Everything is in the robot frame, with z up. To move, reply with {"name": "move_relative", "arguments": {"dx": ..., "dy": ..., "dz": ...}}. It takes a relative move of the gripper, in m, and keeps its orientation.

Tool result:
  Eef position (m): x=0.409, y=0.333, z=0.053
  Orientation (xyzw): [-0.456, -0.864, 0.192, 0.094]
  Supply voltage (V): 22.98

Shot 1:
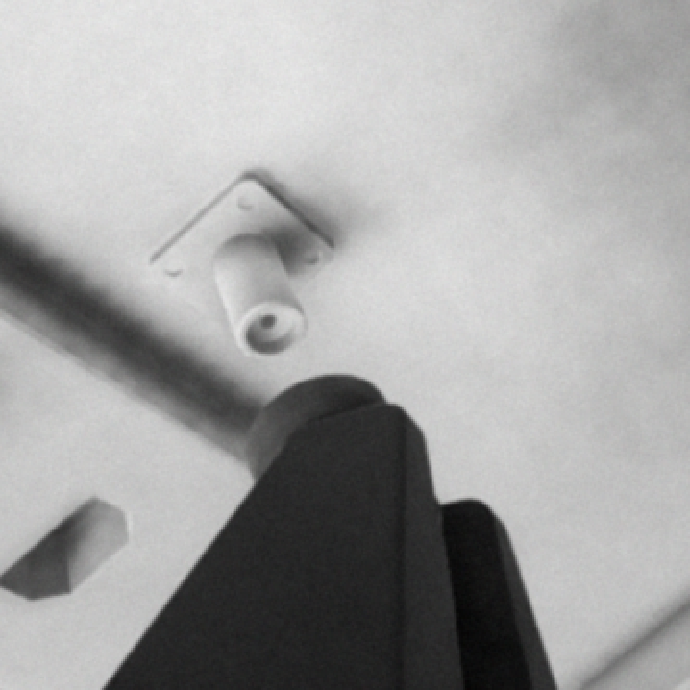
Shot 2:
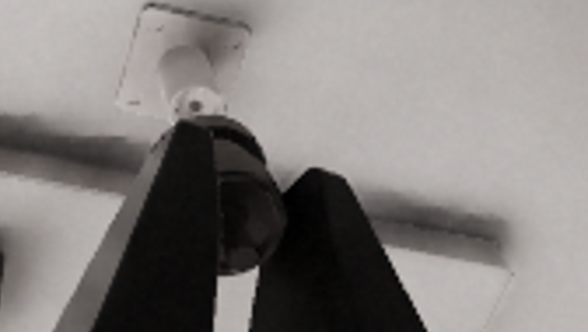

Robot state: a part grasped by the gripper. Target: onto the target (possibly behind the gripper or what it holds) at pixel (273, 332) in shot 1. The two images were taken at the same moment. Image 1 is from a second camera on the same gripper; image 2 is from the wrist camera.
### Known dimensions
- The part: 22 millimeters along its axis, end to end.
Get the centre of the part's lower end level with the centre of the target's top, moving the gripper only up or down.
{"name": "move_relative", "arguments": {"dx": 0.000, "dy": 0.000, "dz": -0.021}}
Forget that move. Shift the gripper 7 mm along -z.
{"name": "move_relative", "arguments": {"dx": 0.000, "dy": 0.000, "dz": -0.007}}
